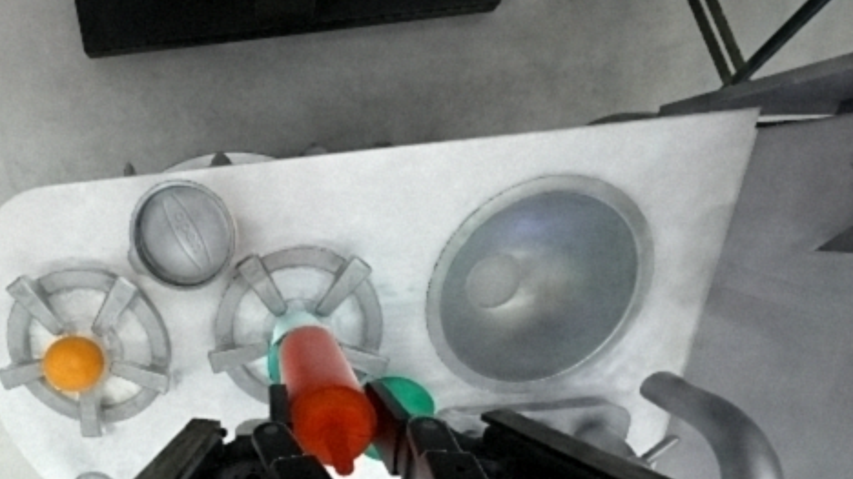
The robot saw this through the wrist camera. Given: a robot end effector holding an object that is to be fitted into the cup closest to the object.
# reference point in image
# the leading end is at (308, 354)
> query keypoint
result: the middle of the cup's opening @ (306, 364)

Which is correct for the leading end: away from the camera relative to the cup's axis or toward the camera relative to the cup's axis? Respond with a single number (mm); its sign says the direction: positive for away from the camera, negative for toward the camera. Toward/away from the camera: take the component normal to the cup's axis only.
-11.8
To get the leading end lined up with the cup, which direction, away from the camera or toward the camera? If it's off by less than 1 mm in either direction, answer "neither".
away
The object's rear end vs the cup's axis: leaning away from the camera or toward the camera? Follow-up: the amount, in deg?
1° away
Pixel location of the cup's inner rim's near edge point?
(295, 330)
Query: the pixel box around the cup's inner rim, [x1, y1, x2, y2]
[269, 328, 343, 397]
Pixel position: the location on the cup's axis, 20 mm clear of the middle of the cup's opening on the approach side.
(309, 376)
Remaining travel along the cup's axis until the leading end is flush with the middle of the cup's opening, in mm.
Unclear from this far: probably 0 to 20 mm. A closer look would help.
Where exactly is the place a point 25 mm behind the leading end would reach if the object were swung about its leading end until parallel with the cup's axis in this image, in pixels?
(313, 369)
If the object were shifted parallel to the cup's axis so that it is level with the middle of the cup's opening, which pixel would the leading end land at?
(305, 345)
